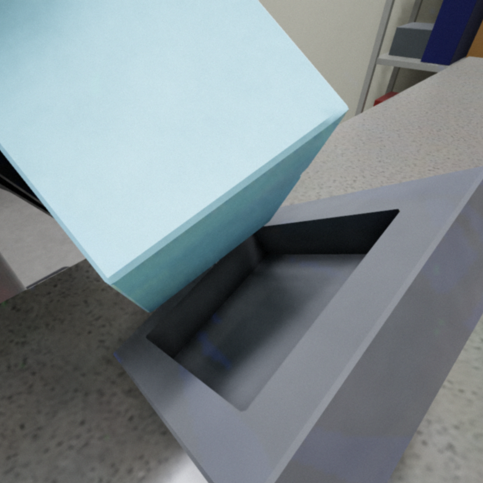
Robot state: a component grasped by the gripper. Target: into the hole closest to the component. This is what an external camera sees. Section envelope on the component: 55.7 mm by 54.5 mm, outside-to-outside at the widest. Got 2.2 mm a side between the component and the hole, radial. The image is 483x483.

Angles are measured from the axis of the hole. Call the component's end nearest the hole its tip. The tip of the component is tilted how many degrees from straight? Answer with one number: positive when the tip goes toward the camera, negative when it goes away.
+27°
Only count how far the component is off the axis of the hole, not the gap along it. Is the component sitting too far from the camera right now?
No
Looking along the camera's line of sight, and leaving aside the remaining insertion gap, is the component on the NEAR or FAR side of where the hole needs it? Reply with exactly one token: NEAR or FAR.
NEAR
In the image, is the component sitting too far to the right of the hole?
Yes
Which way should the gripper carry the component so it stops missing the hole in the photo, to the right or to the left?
It should carry it to the left.
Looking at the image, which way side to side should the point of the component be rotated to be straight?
Left
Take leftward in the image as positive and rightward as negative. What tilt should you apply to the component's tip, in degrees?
3°
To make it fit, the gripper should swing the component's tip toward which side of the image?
Left
